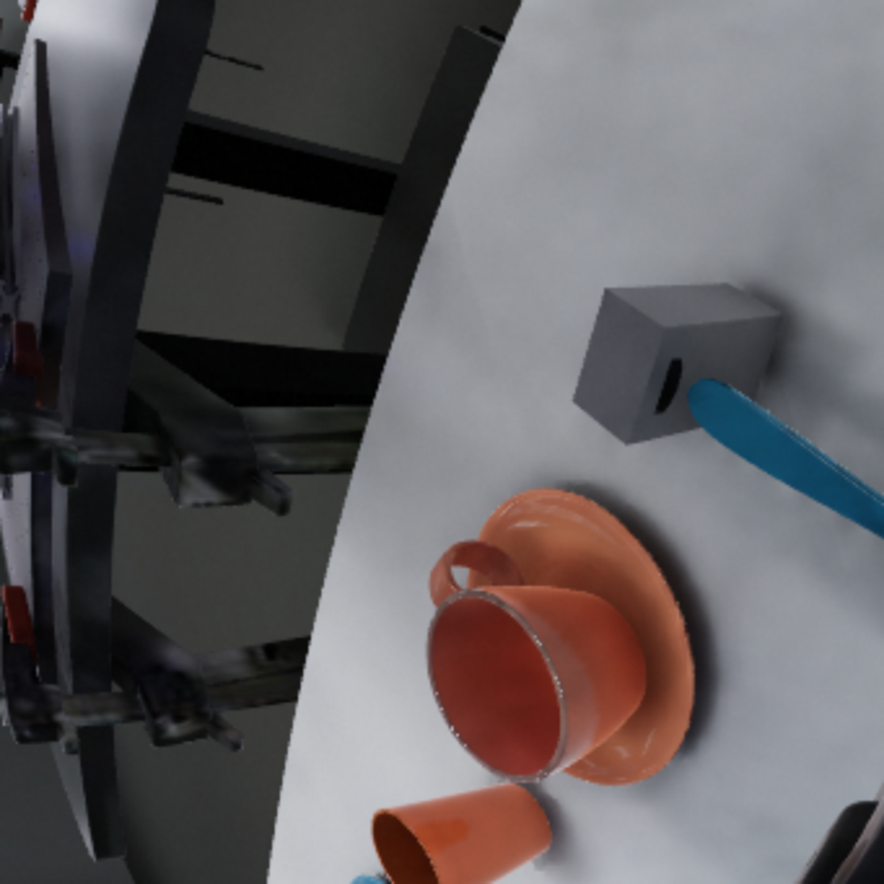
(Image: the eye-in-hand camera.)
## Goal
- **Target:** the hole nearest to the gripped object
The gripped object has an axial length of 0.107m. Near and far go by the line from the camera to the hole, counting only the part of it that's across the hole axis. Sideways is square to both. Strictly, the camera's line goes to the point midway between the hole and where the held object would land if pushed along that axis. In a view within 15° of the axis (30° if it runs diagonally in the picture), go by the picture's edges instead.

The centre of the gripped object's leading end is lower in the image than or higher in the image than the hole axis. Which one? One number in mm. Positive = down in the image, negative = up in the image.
-2.1

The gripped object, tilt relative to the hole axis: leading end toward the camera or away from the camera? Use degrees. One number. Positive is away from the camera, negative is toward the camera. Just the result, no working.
-1

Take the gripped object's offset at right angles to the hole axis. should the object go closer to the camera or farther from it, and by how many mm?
closer to the camera, 2.5 mm

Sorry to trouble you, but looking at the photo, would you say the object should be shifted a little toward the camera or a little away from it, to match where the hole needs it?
toward

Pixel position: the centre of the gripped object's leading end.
(692, 389)

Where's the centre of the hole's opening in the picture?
(670, 386)

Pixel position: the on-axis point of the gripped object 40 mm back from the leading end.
(835, 481)

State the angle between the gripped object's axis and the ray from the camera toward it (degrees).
59°

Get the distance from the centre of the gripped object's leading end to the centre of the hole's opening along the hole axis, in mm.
3.6 mm

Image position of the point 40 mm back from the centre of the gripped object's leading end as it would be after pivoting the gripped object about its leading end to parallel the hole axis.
(833, 481)

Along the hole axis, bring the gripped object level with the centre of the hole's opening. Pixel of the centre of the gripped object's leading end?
(680, 382)
